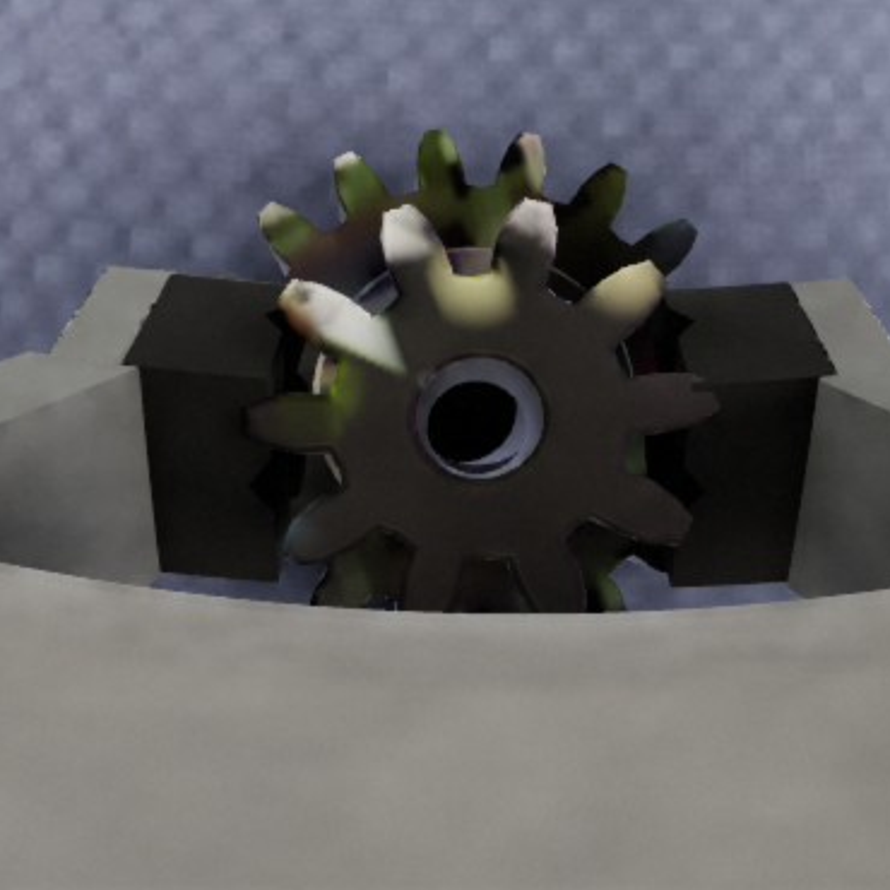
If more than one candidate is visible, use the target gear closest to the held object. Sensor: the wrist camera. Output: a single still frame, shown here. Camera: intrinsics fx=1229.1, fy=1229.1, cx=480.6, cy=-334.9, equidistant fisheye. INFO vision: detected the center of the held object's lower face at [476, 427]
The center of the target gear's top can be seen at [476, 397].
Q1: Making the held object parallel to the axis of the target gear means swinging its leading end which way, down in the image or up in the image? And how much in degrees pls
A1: 0 deg
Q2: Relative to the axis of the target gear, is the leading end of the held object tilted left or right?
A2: right
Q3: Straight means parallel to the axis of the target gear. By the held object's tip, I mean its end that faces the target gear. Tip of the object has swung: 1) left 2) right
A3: 2
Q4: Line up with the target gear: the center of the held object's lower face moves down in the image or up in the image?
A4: up
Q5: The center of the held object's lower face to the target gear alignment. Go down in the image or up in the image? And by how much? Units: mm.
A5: up, 2.7 mm
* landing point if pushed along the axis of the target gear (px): [473, 428]
